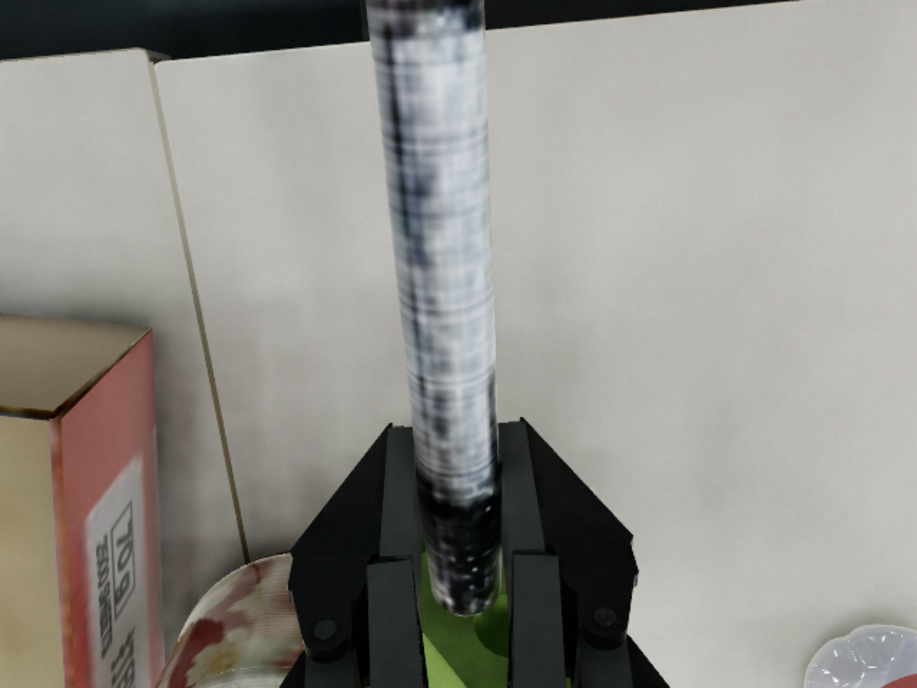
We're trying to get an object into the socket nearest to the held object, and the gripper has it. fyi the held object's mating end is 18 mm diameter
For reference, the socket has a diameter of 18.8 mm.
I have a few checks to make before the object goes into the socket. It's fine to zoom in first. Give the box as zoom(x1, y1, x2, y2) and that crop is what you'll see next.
zoom(310, 338, 660, 688)
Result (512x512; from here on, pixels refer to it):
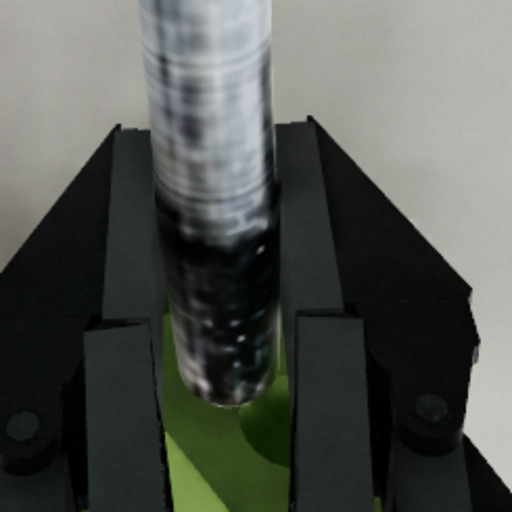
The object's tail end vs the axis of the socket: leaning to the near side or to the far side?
Near side
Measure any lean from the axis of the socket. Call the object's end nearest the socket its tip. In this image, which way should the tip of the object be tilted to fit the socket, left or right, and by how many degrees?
Left, 8 degrees
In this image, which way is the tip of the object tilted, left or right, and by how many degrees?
Right, 8 degrees
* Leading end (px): [230, 374]
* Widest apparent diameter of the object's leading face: 90 px
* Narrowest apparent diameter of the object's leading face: 73 px
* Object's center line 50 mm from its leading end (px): [213, 142]
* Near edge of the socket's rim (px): [286, 467]
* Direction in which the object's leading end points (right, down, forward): [0.05, 0.84, 0.55]
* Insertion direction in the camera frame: [-0.10, 0.84, 0.53]
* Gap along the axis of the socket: 0.0094 m
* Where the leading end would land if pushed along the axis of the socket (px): [224, 411]
